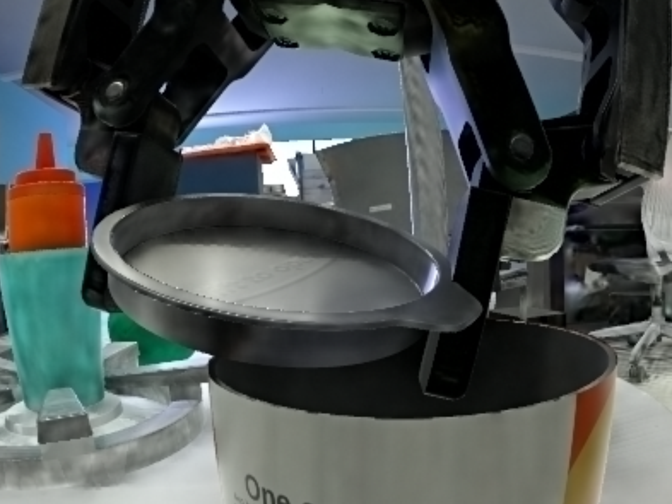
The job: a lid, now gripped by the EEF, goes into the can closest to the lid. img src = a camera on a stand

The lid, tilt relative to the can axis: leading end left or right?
Left
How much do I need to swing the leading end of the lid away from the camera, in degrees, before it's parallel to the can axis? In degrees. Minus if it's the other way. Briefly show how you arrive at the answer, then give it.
If it were straight, the lid would be seen about 87° from end-on
It's seen about 68° from end-on
Its tail end leans 87 - 68 = 19° towards the camera, so its leading end points away from the camera
So: -19
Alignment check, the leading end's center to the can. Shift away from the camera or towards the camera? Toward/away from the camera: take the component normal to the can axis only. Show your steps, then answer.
Leading end at x=272, y=278, can at x=412, y=351
Gap along the axis ≈ 11.8 mm
Pushed straight in, it lands at x=276, y=340
Its miss has a component of 17.4 px away from the camera
Scale that way ≈ 1.16 px/mm
Offset = 17.4 / 1.16 = 15.0 mm
So: Towards
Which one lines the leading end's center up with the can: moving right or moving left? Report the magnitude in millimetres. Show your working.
Leading end at x=272, y=278, can at x=412, y=351
Gap along the axis ≈ 11.8 mm
Pushed straight in, it lands at x=276, y=340
Its miss has a component of 135.0 px left
Scale that way ≈ 5.8 px/mm
Offset = 135.0 / 5.8 = 23.3 mm
So: Right, 23.3 mm
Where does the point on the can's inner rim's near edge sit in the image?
x=459, y=417
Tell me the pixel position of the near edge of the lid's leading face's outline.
x=234, y=360
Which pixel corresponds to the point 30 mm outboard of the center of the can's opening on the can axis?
x=402, y=159
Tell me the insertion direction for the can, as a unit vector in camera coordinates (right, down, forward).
[0.06, 0.99, 0.09]
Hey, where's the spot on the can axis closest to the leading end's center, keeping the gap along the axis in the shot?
x=409, y=276
